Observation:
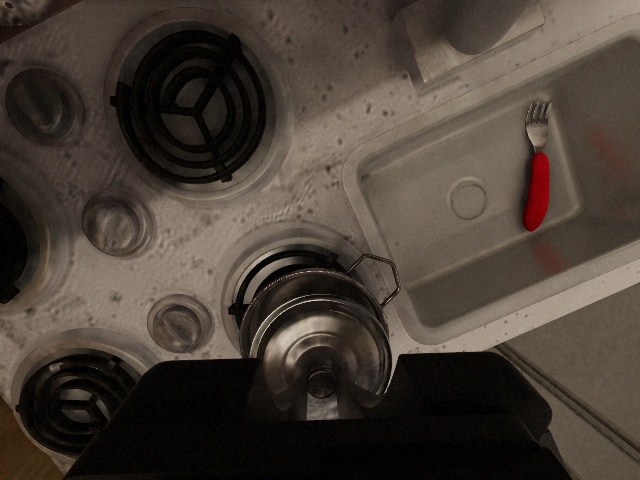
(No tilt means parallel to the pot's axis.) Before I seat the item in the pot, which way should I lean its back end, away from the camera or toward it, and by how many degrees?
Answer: Away from the camera, by 5 degrees.
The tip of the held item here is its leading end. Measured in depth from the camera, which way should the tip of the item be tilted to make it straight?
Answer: Toward the camera
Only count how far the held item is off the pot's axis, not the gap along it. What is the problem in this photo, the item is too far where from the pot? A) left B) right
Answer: B
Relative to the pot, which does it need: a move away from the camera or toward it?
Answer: toward
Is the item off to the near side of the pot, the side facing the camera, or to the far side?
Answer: far
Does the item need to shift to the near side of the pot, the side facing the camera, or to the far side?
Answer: near
